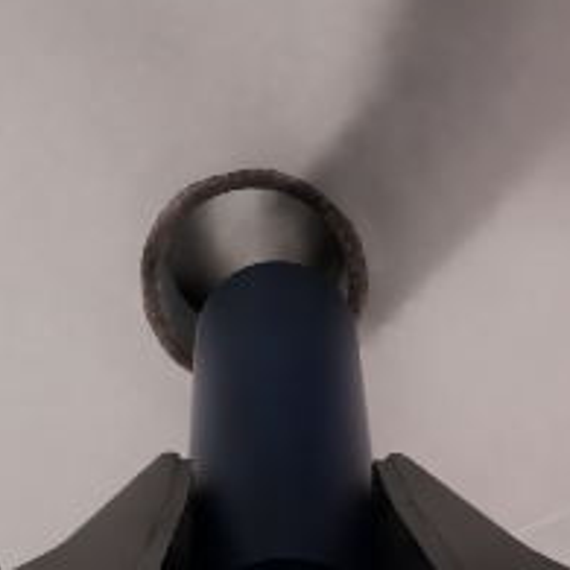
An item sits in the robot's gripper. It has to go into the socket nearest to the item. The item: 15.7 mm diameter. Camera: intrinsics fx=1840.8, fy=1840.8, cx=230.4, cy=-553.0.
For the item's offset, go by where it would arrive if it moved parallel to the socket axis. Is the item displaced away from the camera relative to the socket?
Yes

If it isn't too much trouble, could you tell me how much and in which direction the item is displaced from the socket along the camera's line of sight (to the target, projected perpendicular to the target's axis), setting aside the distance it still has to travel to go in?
3.6 mm away from the camera

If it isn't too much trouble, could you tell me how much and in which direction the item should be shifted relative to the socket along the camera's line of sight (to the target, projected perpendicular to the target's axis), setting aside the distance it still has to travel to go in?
3.6 mm toward the camera

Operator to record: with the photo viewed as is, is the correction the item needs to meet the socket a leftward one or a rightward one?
Leftward

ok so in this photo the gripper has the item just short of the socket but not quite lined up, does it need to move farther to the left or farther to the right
farther to the left

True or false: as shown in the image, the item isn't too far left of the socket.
True
